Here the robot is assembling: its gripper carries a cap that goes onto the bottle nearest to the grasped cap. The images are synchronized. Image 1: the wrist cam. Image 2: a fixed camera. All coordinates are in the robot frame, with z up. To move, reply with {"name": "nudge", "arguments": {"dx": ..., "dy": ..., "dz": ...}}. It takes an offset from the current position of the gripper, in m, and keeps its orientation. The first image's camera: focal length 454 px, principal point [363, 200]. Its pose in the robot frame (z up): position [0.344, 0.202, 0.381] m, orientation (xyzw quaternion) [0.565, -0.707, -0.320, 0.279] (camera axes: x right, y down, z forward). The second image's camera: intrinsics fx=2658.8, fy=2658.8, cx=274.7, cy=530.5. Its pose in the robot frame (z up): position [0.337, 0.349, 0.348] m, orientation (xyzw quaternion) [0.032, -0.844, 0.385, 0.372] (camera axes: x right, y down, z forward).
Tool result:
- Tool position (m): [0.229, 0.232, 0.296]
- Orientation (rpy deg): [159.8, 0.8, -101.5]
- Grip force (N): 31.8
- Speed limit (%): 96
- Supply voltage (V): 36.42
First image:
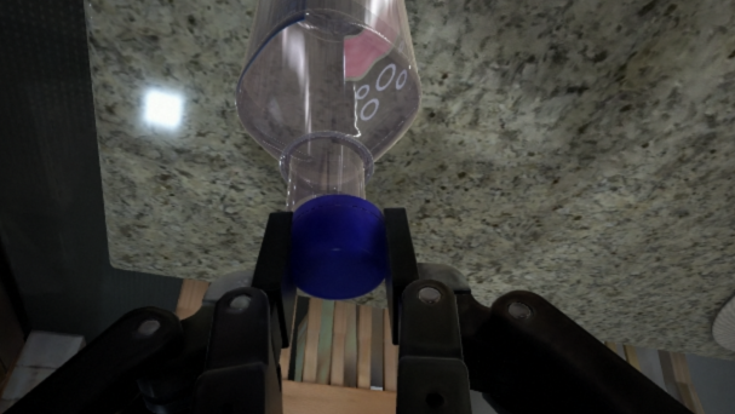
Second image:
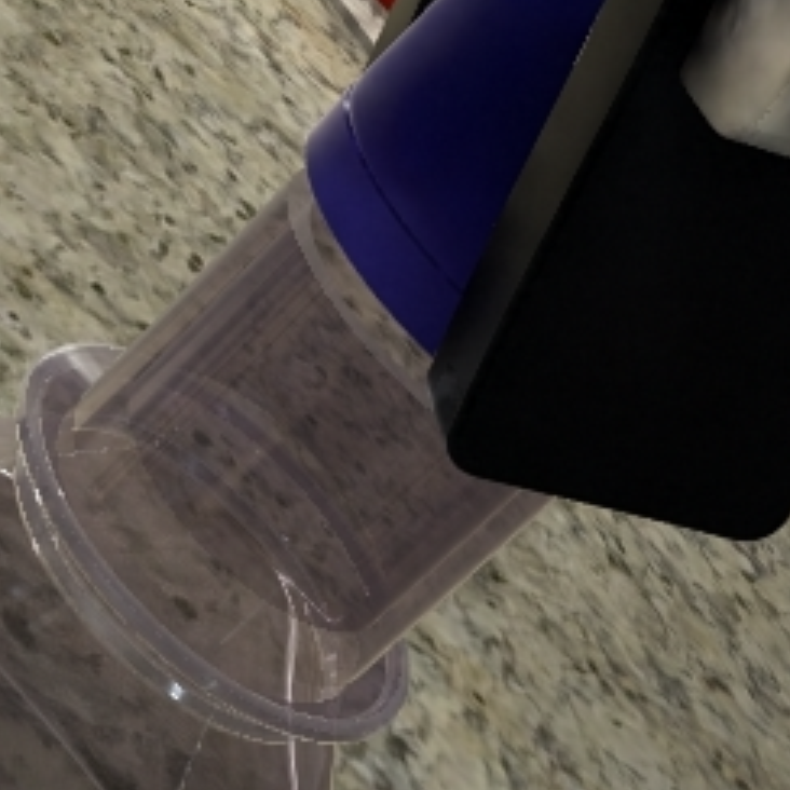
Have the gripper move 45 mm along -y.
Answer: {"name": "nudge", "arguments": {"dx": 0.000, "dy": -0.045, "dz": 0.000}}

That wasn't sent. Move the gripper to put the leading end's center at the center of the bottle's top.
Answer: {"name": "nudge", "arguments": {"dx": 0.004, "dy": 0.003, "dz": -0.001}}
